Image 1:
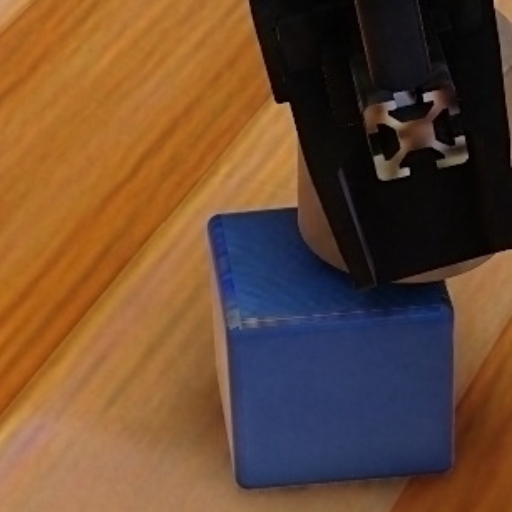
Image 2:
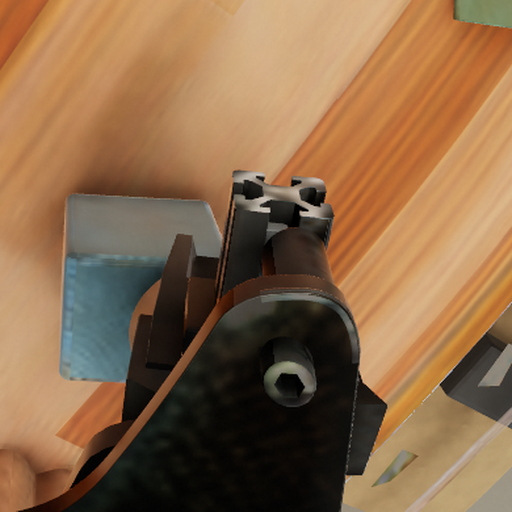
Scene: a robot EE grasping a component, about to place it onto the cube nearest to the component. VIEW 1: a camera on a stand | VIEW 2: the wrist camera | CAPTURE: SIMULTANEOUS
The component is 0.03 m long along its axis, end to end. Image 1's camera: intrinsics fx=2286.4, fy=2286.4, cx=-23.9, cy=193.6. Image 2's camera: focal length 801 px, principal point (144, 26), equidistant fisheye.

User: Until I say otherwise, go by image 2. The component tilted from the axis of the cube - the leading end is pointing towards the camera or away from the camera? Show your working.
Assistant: Leading end at (207, 326)
10 mm back along its center line: (217, 358)
If it were straight, that would be at (216, 357)
The difference has a component of 1.4 px away from the camera
At about 4.46 px/mm, that's 1.4 / 4.46 = 0.3 mm
Its back end leans asin(0.3 / 10) = 2° that way, so its leading end points towards the camera
Answer: Towards
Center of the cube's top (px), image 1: (325, 256)
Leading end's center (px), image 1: (403, 223)
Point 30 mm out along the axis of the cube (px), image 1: (319, 71)
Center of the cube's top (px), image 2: (144, 327)
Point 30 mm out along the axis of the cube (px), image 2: (160, 431)
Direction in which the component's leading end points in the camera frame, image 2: [-0.10, -0.24, 0.96]
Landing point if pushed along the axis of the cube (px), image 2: (205, 317)
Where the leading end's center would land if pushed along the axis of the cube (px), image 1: (403, 239)
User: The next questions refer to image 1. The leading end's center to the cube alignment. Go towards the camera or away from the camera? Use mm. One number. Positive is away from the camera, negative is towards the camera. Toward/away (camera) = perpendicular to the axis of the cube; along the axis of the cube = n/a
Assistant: -3.9
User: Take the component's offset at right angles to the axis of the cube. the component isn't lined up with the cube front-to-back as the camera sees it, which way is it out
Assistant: back, away from the camera
